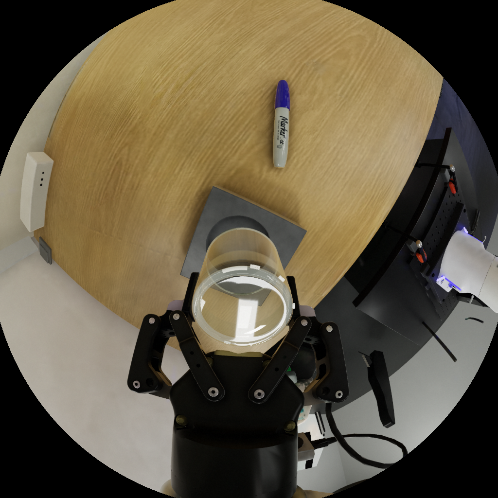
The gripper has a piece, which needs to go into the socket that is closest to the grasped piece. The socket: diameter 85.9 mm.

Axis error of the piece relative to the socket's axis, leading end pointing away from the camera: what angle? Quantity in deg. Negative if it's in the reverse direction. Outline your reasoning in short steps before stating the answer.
Leading end at (241,263)
50 mm back along its center line: (241,287)
If it were straight, that would be at (240,288)
The difference has a component of 1.6 px closer to the camera
At about 0.96 px/mm, that's 1.6 / 0.96 = 1.7 mm
Its rear end leans asin(1.7 / 50) = 2° that way, so its leading end points farther from the camera
=> 2
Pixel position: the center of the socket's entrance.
(237,248)
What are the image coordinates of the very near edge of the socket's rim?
(240,215)
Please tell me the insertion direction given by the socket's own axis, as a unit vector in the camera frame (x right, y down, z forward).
[-0.02, -0.37, 0.93]
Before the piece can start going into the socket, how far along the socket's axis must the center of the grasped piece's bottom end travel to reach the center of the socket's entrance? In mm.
Hard to tell from this far: about 32 to 56 mm. A closer look would settle it.
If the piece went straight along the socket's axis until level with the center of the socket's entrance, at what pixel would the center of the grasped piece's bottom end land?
(242,250)
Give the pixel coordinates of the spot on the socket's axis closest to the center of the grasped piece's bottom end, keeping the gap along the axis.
(236,260)
